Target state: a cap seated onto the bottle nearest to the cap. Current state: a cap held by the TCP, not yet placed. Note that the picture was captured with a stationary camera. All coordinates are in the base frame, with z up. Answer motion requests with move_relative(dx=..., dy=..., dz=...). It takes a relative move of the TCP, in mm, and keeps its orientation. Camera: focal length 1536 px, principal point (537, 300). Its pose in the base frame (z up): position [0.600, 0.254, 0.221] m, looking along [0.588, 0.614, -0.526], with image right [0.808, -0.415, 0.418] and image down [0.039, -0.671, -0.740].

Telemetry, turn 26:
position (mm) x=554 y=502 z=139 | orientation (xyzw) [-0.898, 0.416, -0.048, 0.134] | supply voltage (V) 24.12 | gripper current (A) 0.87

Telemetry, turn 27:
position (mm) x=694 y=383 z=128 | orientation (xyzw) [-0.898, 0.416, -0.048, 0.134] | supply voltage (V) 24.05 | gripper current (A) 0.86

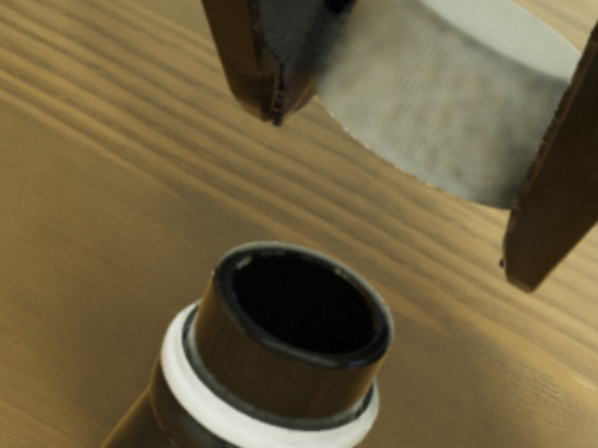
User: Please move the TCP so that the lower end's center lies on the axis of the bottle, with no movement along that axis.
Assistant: move_relative(dx=-3, dy=4, dz=0)
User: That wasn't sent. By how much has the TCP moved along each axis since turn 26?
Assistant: x=140 y=-119 z=-11
